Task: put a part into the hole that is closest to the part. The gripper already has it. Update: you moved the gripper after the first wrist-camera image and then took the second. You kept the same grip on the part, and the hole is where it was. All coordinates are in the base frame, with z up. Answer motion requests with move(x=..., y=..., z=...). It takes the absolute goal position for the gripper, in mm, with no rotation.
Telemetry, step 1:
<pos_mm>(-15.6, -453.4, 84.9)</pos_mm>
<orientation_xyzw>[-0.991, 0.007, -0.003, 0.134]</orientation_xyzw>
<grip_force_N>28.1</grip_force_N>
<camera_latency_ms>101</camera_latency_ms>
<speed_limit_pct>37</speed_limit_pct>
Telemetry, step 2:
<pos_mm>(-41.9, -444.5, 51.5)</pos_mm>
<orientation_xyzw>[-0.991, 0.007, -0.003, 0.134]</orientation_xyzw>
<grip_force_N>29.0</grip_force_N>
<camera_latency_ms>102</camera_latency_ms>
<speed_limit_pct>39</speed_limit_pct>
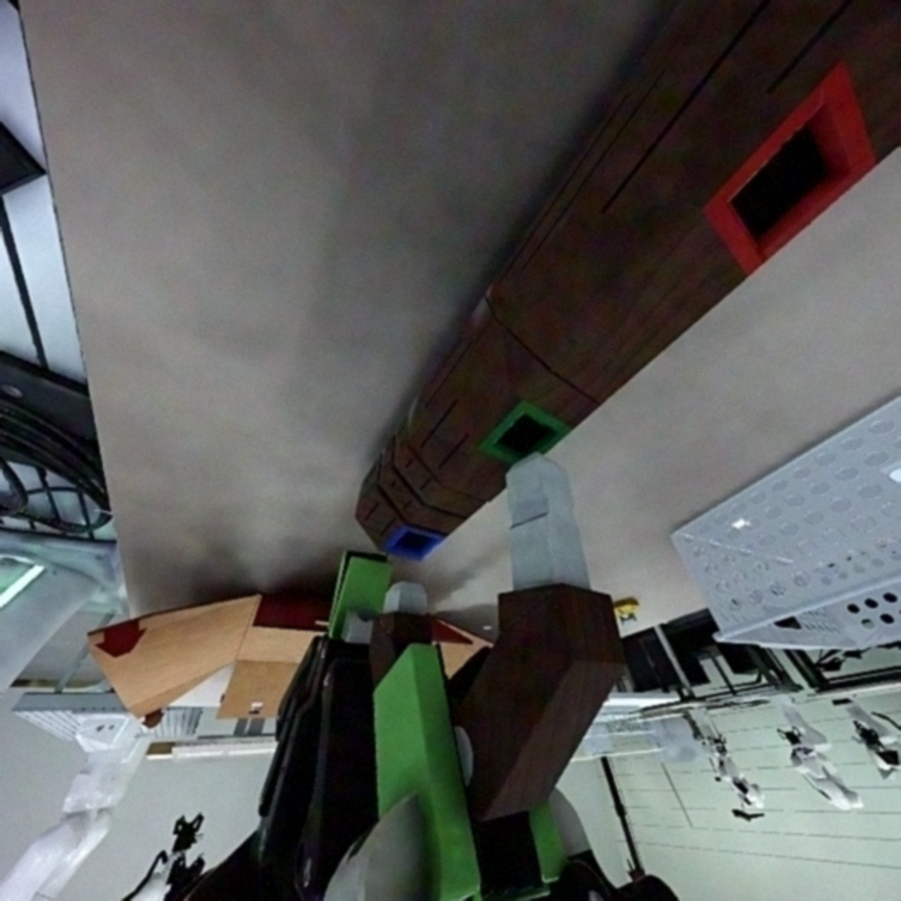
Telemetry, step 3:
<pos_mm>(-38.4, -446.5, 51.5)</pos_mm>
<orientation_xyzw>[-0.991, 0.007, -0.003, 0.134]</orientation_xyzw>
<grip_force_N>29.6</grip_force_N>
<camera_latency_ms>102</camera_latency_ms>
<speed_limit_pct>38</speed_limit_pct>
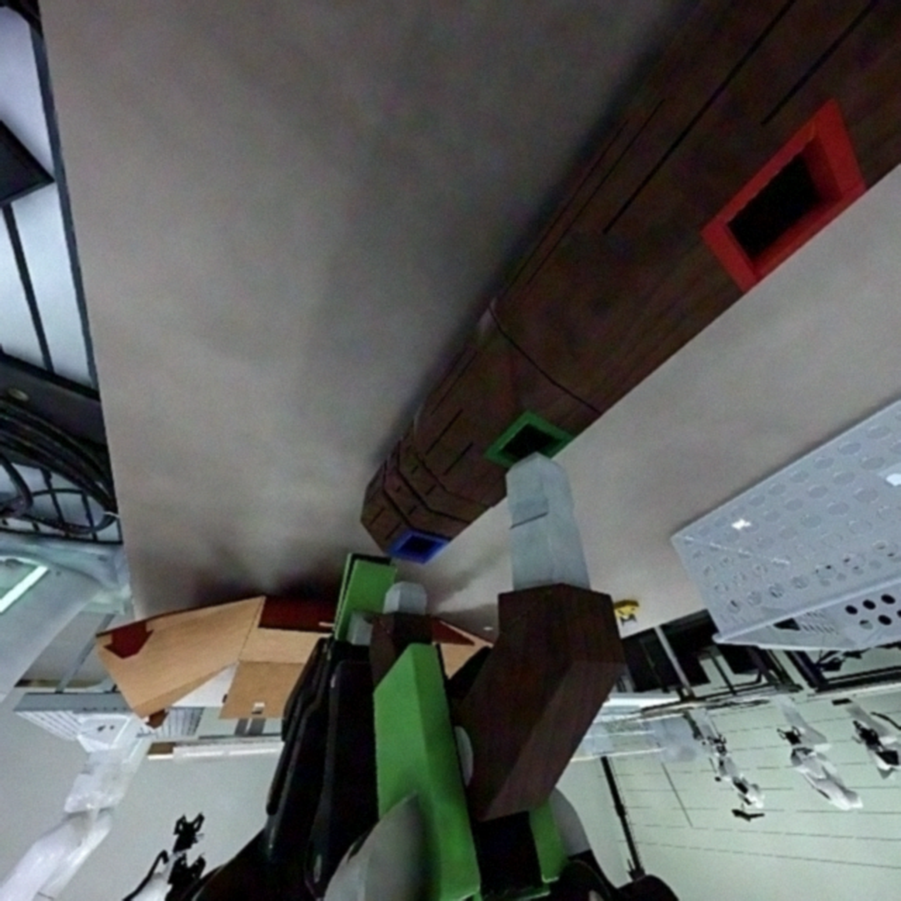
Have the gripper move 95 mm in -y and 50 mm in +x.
move(x=11.6, y=-541.5, z=51.5)

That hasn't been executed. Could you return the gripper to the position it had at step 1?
move(x=-15.6, y=-453.4, z=84.9)
